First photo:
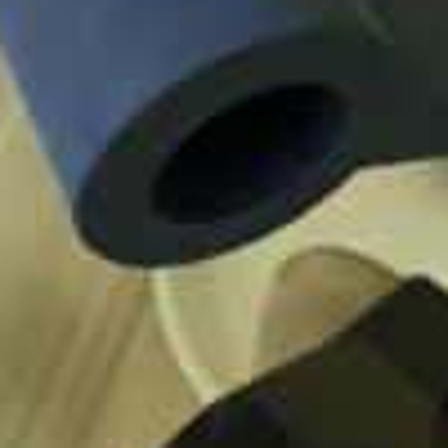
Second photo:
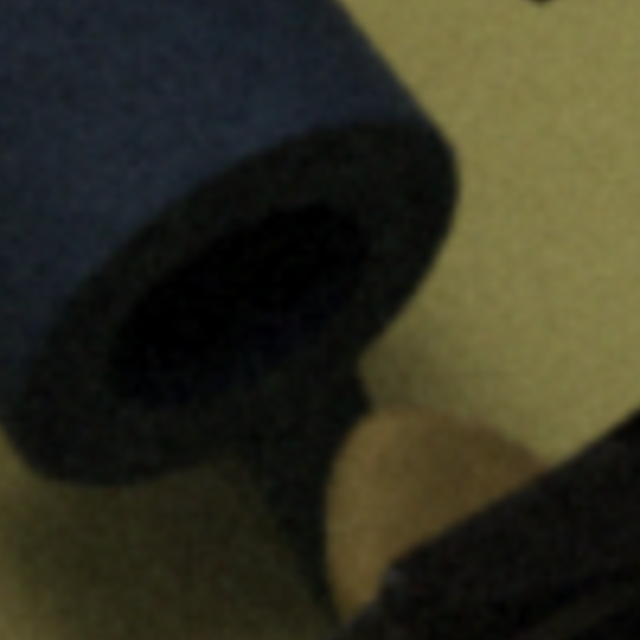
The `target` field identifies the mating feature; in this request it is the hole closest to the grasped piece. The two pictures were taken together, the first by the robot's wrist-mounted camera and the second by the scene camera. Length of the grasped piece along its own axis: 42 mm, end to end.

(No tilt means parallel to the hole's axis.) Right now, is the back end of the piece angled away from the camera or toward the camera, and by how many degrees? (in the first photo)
Away from the camera, 4 degrees
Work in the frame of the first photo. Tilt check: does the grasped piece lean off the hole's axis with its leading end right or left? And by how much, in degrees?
right, 2 degrees
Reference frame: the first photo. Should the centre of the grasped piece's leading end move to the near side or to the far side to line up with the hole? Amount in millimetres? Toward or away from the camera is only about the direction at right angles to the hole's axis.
far side, 4 mm
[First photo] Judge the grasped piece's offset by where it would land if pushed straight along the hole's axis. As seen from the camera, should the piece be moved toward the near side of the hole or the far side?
far
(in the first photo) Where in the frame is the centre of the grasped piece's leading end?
(296, 255)
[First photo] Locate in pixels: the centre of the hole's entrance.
(250, 153)
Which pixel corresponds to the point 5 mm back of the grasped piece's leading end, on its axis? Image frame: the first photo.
(316, 295)
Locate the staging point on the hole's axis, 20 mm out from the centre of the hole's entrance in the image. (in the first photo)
(325, 292)
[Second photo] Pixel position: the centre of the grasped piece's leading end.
(375, 418)
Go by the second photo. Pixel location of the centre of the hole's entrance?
(240, 305)
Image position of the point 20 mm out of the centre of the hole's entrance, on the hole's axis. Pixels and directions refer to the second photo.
(379, 488)
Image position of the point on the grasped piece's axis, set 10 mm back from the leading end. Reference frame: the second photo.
(438, 517)
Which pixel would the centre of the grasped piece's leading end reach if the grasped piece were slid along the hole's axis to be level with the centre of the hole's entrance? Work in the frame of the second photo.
(259, 265)
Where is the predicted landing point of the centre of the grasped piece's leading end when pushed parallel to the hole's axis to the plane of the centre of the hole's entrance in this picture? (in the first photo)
(234, 139)
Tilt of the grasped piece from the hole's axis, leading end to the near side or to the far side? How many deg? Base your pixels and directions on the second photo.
near side, 1 degree
